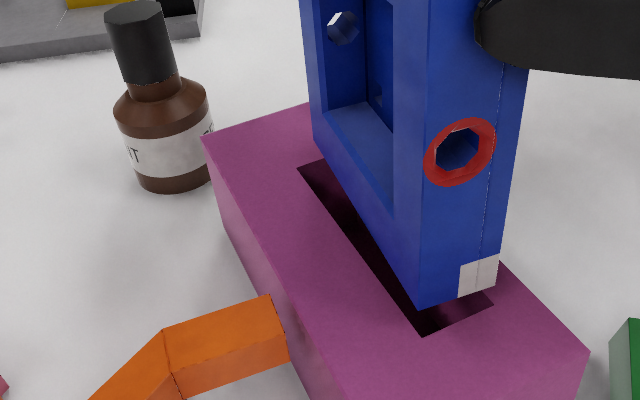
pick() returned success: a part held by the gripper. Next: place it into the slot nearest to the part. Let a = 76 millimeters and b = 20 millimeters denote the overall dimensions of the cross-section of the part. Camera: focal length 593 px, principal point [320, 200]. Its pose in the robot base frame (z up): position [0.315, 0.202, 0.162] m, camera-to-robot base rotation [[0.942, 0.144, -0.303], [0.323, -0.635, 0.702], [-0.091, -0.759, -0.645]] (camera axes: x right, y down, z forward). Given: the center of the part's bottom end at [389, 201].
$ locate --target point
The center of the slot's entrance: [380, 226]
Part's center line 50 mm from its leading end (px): [388, 31]
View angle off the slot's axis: 47°
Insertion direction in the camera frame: [0.09, 0.76, 0.64]
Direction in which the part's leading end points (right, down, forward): [0.08, 0.76, 0.64]
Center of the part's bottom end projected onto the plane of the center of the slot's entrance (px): [390, 222]

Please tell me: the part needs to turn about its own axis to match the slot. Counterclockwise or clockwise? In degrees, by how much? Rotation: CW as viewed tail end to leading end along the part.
Counterclockwise, 6°

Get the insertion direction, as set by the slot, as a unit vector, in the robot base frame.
[0.00, 0.00, -1.00]

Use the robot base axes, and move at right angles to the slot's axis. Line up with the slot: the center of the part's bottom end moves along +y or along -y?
-y

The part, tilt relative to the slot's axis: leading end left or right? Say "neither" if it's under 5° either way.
neither

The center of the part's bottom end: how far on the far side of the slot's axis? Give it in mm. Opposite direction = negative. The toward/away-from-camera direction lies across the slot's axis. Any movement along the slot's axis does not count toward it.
1.5

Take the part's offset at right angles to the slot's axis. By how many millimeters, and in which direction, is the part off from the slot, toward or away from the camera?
1.5 mm away from the camera

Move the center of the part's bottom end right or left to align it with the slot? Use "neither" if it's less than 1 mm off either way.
Left
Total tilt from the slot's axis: 1°
